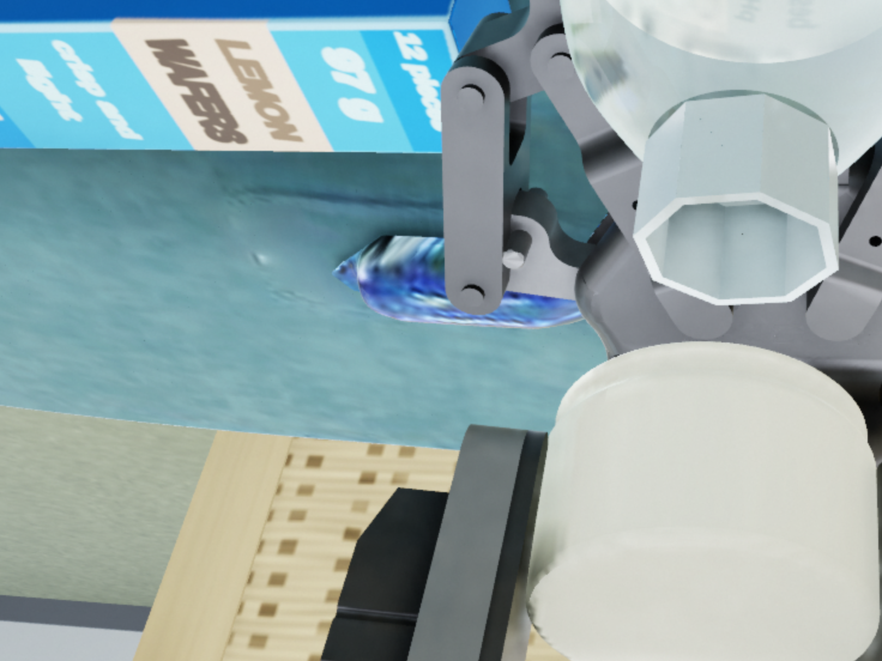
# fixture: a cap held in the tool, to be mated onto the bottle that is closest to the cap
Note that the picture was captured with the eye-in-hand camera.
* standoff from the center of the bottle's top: 29.5 mm
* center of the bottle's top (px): (736, 253)
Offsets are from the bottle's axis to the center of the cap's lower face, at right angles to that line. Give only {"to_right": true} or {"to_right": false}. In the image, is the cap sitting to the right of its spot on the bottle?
{"to_right": false}
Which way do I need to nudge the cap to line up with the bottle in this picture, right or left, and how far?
Right, 1.7 mm
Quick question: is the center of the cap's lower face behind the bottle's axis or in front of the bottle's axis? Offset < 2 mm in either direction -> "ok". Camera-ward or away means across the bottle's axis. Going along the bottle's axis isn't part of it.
in front
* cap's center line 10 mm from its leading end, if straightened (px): (704, 537)
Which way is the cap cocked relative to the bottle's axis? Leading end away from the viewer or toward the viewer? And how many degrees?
8 deg away
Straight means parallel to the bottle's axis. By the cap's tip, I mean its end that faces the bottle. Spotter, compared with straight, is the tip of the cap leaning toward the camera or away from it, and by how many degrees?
Away from the camera, 8°
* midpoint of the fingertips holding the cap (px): (703, 560)
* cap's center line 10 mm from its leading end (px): (706, 530)
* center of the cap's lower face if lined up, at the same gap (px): (724, 485)
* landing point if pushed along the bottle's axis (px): (726, 191)
